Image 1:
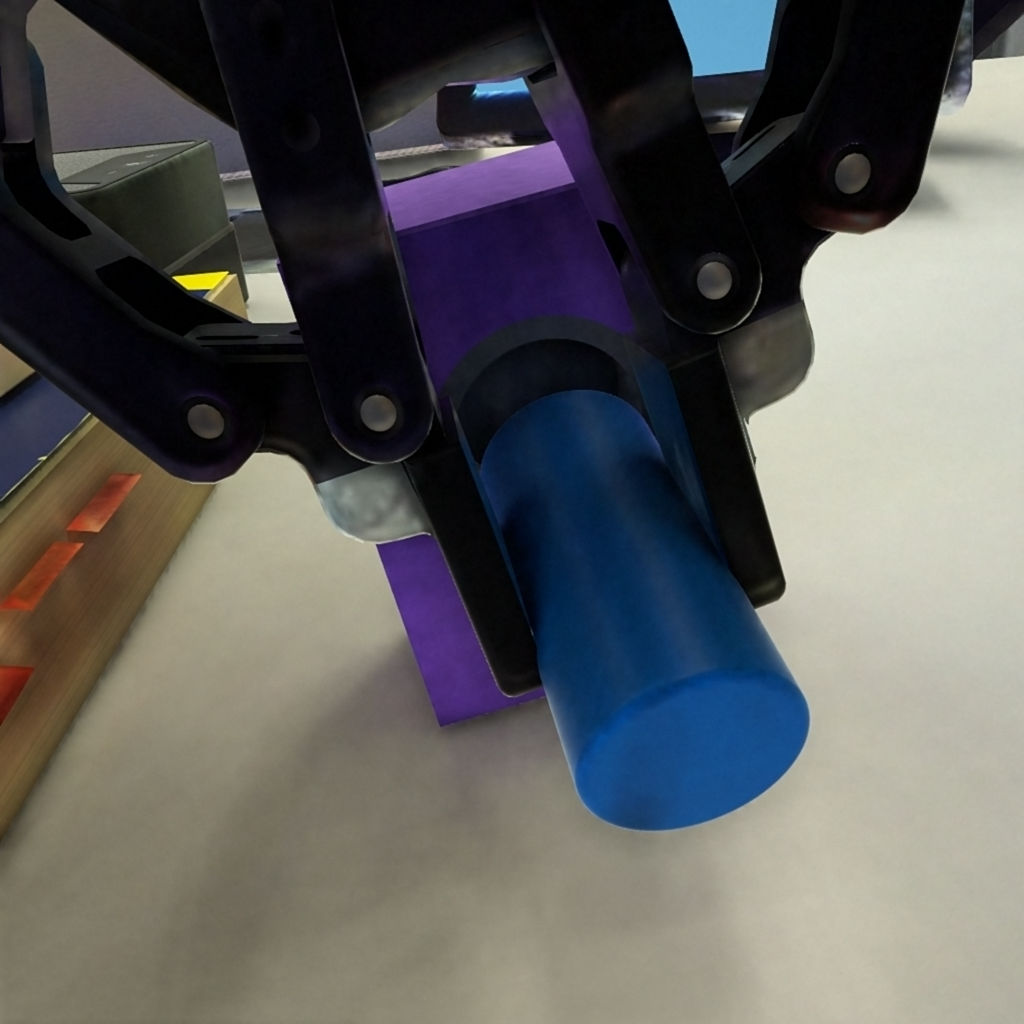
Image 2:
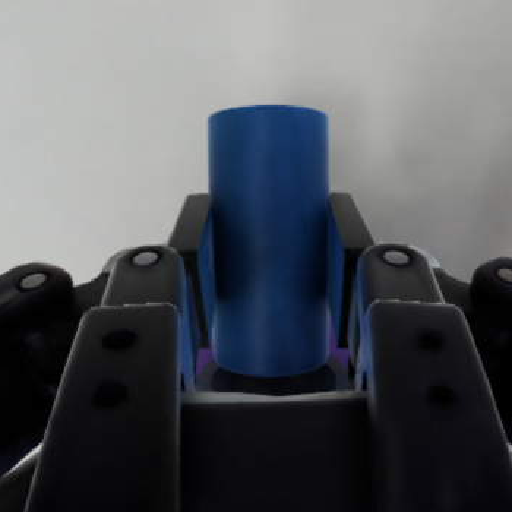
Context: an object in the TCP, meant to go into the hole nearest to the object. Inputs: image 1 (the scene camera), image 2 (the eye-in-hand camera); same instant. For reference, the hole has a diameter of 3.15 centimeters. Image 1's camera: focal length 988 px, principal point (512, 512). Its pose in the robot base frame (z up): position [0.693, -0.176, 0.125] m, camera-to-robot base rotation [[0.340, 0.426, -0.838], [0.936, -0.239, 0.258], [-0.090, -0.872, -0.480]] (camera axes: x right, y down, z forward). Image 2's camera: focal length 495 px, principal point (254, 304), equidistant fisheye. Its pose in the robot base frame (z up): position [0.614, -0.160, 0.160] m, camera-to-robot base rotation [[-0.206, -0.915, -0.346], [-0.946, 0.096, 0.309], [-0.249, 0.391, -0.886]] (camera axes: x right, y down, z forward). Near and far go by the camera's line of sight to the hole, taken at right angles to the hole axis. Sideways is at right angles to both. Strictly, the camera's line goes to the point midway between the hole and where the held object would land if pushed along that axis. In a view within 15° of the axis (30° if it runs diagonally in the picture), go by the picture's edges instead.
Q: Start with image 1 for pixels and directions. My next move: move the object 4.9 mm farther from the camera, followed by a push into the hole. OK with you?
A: Not yet. That move goes the wrong way. Tilt the object's rear end 11° closer to the camera, pivoting on its leading end. Move the object 4.9 mm closer to the camera. Then guide it straight in.

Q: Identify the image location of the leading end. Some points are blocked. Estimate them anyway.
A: (565, 463)

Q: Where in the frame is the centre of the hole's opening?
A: (549, 431)

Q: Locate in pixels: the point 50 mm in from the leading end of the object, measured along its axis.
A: (667, 693)

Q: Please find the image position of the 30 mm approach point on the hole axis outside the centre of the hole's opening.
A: (591, 516)

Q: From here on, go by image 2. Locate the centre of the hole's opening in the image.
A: (273, 380)

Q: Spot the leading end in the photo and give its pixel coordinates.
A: (271, 358)

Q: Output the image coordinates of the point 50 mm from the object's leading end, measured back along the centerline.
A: (268, 156)

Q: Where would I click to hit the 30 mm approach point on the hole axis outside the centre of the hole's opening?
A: (272, 265)

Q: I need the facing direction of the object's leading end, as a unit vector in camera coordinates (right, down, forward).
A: [0.02, 0.98, 0.21]

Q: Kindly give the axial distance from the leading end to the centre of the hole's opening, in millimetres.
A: 3.6 mm

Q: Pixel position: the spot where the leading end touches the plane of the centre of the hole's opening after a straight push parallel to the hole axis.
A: (271, 370)

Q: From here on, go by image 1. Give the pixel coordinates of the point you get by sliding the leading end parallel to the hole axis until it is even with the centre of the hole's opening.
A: (561, 454)
